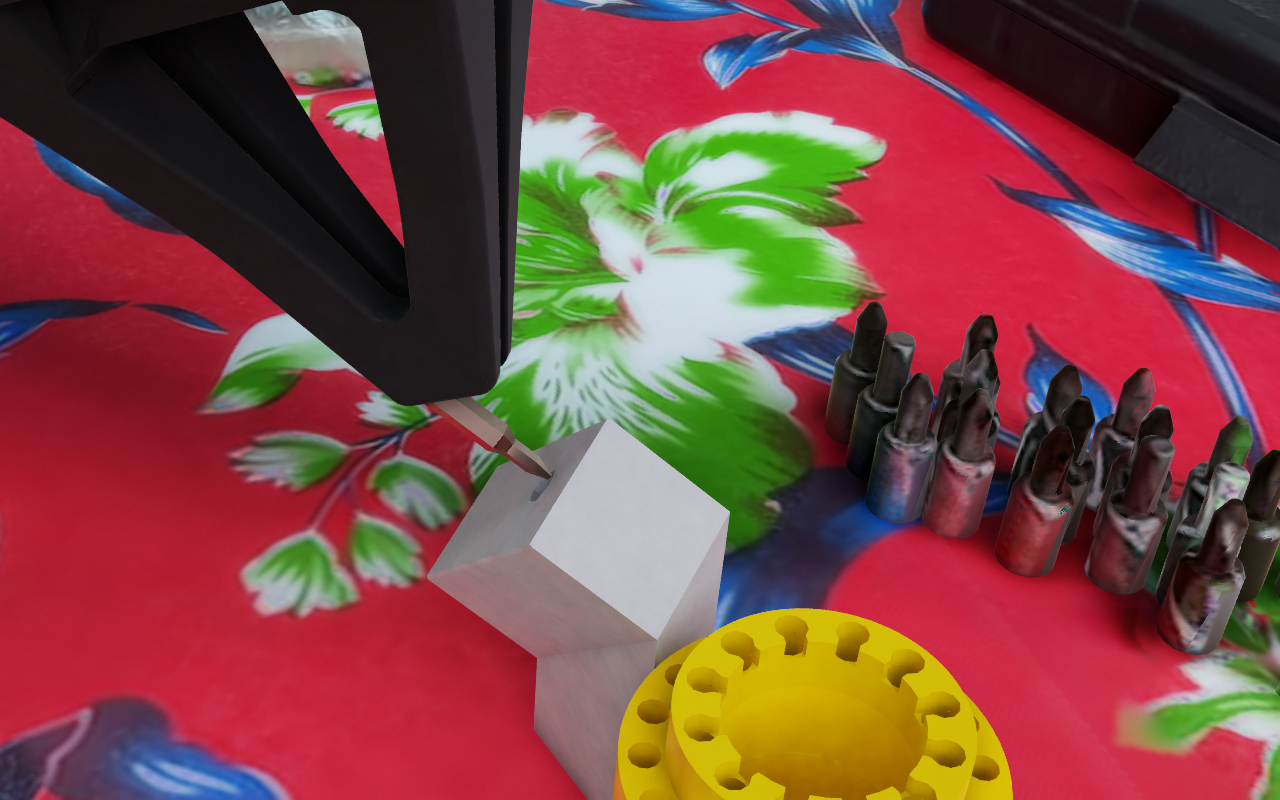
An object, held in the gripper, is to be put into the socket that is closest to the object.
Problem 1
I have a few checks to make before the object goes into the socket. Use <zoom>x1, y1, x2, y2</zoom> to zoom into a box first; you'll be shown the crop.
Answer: <zoom>400, 340, 620, 560</zoom>
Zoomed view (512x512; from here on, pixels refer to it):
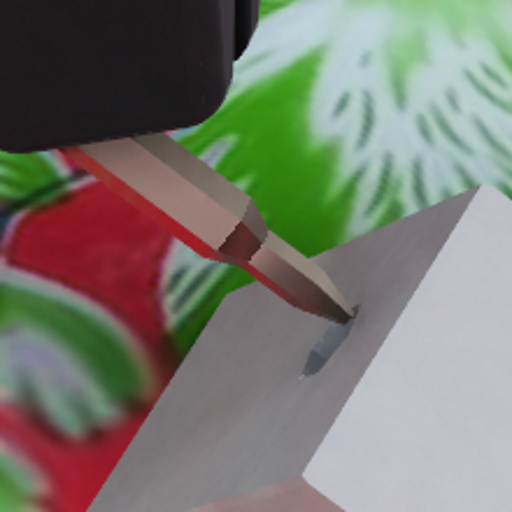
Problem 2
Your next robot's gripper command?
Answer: Shift the object 1.7 mm down in the image and 4.1 mm farther from the camera. Then slide it straight in.
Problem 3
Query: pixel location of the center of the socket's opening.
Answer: (330, 341)
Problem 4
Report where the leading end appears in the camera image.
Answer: (348, 318)
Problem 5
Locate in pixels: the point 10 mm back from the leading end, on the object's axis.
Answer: (213, 217)
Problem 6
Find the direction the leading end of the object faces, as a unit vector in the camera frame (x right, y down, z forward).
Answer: [0.77, 0.60, 0.23]
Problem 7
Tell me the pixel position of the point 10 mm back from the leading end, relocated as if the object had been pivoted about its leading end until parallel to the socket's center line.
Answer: (214, 217)
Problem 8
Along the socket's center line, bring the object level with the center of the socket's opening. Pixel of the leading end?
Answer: (360, 328)
